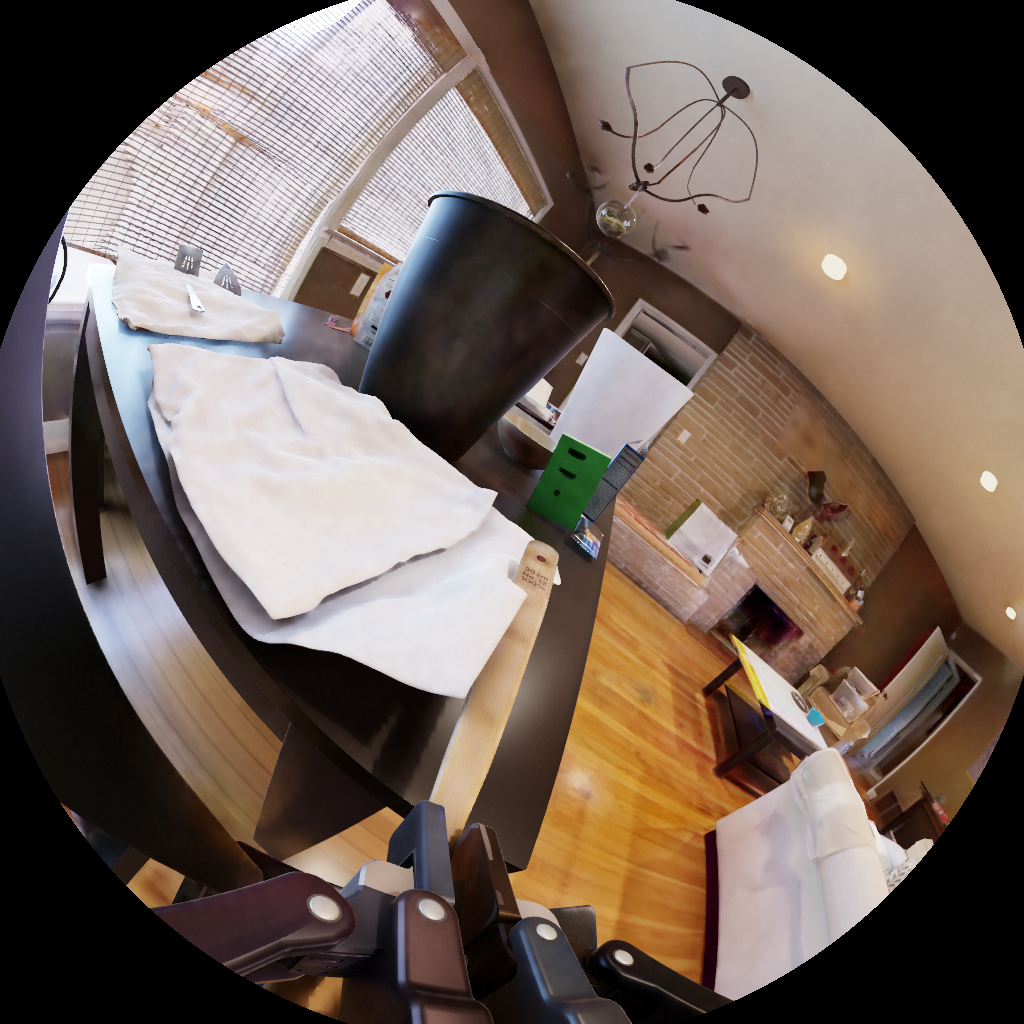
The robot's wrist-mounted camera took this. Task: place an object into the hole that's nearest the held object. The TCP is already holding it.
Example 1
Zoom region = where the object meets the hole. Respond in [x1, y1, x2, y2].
[460, 420, 660, 620]
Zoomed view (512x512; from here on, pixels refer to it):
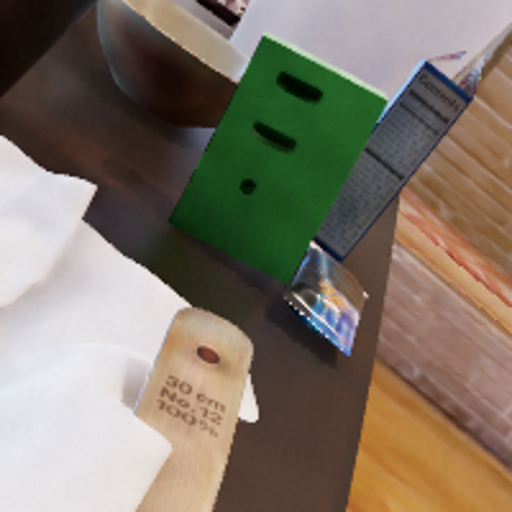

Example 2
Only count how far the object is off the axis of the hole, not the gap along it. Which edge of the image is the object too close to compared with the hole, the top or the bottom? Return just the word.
bottom

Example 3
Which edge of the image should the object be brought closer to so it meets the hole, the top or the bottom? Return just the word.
top

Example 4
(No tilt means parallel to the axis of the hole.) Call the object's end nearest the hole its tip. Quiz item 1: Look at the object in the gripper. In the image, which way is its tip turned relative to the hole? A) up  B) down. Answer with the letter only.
A

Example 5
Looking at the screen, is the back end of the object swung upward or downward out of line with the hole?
downward

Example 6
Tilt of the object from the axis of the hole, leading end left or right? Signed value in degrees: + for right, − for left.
2

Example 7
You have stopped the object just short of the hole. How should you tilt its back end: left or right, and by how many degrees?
Right, 2°

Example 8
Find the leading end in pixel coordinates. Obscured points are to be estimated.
(214, 326)

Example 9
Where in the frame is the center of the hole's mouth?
(273, 138)

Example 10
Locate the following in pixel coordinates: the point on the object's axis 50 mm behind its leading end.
(179, 434)

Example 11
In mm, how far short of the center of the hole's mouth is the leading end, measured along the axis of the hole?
Hard to tell from nearly end-on: probably 227 to 276 mm. A look from the side would help.

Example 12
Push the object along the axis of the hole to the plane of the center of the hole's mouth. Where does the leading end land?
(270, 148)

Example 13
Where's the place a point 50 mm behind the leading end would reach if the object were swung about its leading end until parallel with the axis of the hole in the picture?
(185, 412)
